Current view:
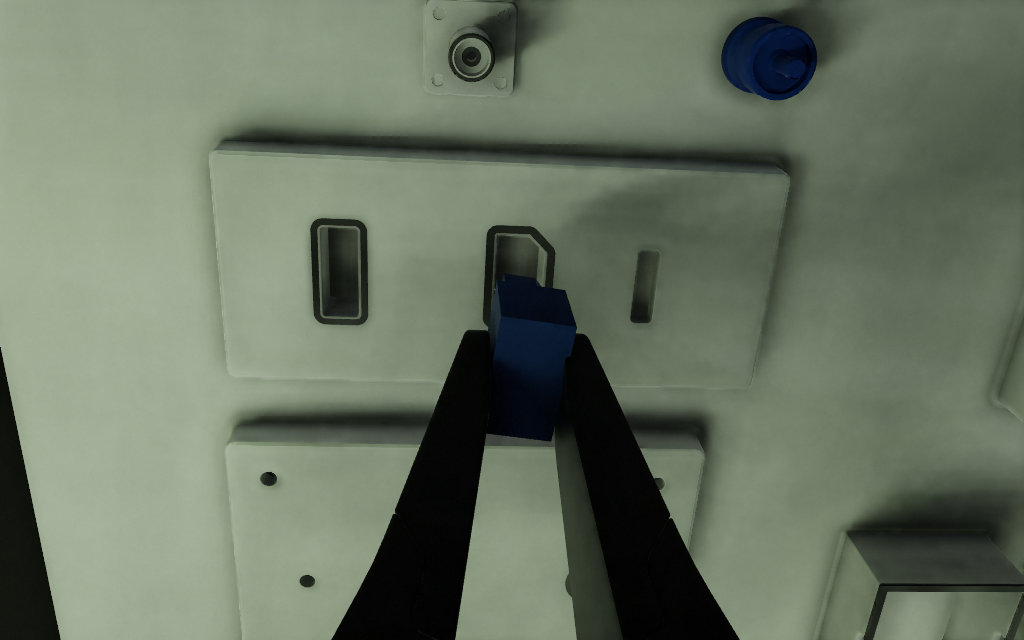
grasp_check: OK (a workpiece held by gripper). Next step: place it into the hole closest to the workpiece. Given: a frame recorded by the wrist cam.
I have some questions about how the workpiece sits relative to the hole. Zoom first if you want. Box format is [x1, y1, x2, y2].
[380, 180, 610, 410]
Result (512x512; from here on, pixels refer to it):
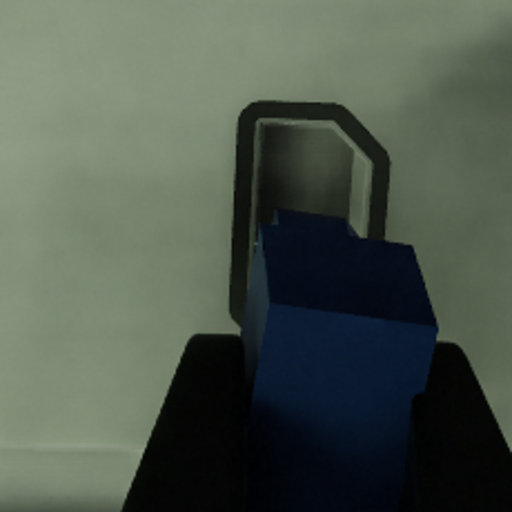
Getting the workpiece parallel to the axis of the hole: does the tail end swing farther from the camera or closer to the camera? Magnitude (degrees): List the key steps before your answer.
If it were straight, the workpiece would be seen about 24° from end-on
It's seen about 23° from end-on
Its tail end leans 24 - 23 = 1° closer to the camera, so its leading end points farther from the camera
Answer: 1 deg farther
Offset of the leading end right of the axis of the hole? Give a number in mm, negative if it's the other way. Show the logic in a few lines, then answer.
Leading end at (304, 305), hole at (309, 219)
Gap along the axis ≈ 19.0 mm
Pushed straight in, it lands at (291, 224)
Its miss has a component of 18.7 px left
Scale that way ≈ 10.62 px/mm
Offset = 18.7 / 10.62 = 1.8 mm
Answer: -1.8
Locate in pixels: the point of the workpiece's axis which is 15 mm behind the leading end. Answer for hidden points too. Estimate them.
(316, 381)
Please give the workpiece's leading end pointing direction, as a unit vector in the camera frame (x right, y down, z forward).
[-0.06, -0.40, 0.92]
